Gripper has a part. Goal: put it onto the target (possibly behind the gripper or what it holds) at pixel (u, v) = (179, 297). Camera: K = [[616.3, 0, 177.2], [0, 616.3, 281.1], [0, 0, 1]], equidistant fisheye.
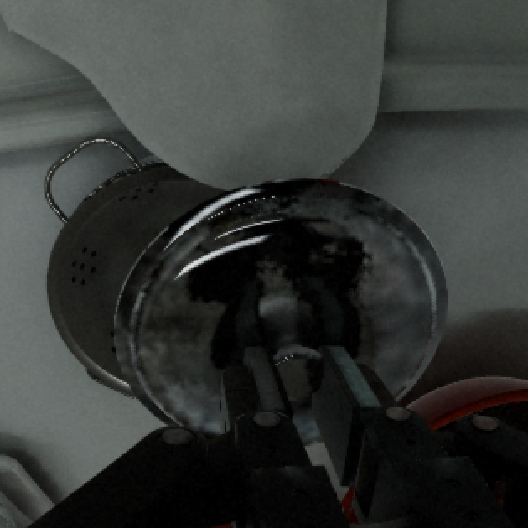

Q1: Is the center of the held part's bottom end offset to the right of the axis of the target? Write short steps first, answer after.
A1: Leading end at (286, 335), target at (179, 297)
Gap along the axis ≈ 53.1 mm
Pushed straight on, it lands at (267, 257)
Its miss has a component of 90.8 px to the right
Scale that way ≈ 2.74 px/mm
Offset = 90.8 / 2.74 = 33.1 mm
Answer: Yes
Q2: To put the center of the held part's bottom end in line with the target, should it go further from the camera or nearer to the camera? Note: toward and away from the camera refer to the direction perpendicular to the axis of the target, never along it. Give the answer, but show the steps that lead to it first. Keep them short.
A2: Leading end at (286, 335), target at (179, 297)
Gap along the axis ≈ 53.1 mm
Pushed straight on, it lands at (267, 257)
Its miss has a component of 31.9 px nearer to the camera
Scale that way ≈ 2.45 px/mm
Offset = 31.9 / 2.45 = 13.0 mm
Answer: Further
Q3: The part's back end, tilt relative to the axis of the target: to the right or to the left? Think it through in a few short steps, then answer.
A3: Leading end at (286, 335)
10 mm back along its center line: (291, 358)
If it were straight, that would be at (290, 355)
The difference has a component of 1.1 px to the right
At about 3.66 px/mm, that's 1.1 / 3.66 = 0.3 mm
Its back end leans asin(0.3 / 10) = 2° that way, so its leading end points to the left
Answer: Right
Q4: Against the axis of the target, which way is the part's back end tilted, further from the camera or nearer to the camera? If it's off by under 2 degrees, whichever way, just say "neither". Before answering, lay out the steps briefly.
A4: If it were straight, the part would be seen about 33° from end-on
It's seen about 39° from end-on
Its back end leans 39 - 33 = 6° further from the camera, so its leading end points nearer to the camera
Answer: Further
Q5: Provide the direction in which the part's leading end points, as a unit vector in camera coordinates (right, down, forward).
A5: [-0.02, -0.54, 0.84]
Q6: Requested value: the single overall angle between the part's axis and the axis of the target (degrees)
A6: 7
